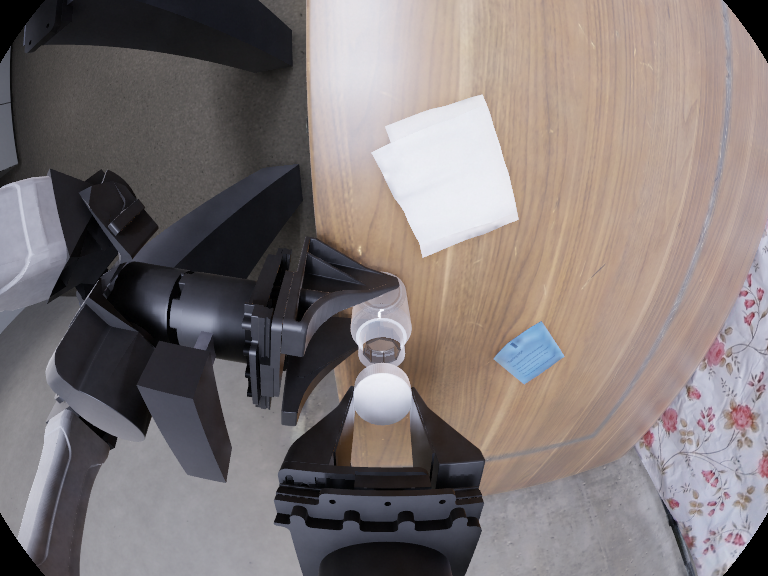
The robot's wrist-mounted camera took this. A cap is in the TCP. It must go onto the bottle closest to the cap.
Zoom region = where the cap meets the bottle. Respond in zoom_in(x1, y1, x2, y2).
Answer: zoom_in(330, 310, 450, 430)
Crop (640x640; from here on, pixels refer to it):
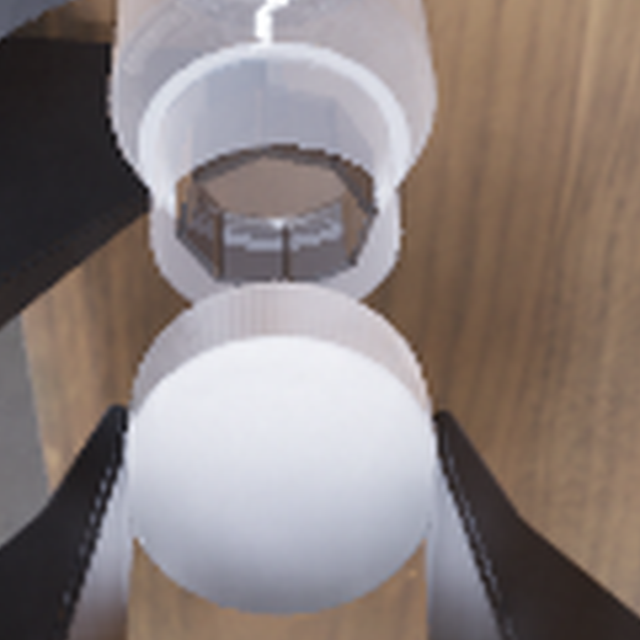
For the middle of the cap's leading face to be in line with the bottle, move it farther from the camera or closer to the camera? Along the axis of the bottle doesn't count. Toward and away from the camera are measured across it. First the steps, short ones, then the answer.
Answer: Leading end at (279, 418), bottle at (276, 225)
Gap along the axis ≈ 21.7 mm
Pushed straight on, it lands at (275, 293)
Its miss has a component of 68.5 px farther from the camera
Scale that way ≈ 5.33 px/mm
Offset = 68.5 / 5.33 = 12.9 mm
Answer: closer
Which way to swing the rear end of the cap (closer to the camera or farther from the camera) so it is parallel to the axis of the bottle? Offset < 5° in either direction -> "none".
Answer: farther
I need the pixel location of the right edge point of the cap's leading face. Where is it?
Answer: (428, 412)
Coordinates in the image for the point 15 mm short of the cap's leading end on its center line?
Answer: (280, 472)
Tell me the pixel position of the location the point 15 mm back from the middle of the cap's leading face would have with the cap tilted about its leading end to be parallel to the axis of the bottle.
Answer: (282, 515)
